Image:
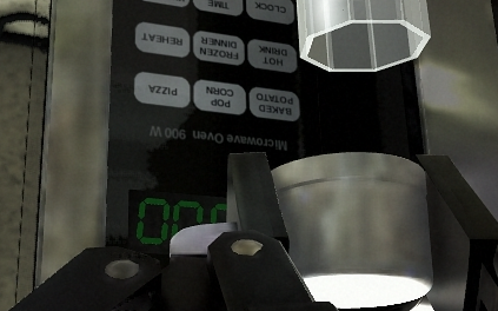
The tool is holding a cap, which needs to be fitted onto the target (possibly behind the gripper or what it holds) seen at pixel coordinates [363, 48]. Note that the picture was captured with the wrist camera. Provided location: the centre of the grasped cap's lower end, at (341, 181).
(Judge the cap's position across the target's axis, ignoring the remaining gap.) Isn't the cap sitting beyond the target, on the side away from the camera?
Yes
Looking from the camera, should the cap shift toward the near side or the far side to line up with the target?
Near side
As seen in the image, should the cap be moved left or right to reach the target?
Right
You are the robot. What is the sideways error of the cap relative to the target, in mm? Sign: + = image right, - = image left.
-6 mm
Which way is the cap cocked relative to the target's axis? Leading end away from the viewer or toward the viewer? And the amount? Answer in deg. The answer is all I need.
Away, 4 degrees
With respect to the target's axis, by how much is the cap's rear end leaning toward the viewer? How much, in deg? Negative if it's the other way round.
4
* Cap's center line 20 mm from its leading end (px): (349, 284)
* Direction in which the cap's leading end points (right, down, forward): [0.00, -0.90, 0.44]
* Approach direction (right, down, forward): [-0.01, -0.93, 0.38]
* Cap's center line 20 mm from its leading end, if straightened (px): (349, 286)
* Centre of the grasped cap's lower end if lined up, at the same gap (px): (375, 176)
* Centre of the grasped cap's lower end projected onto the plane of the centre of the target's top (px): (332, 54)
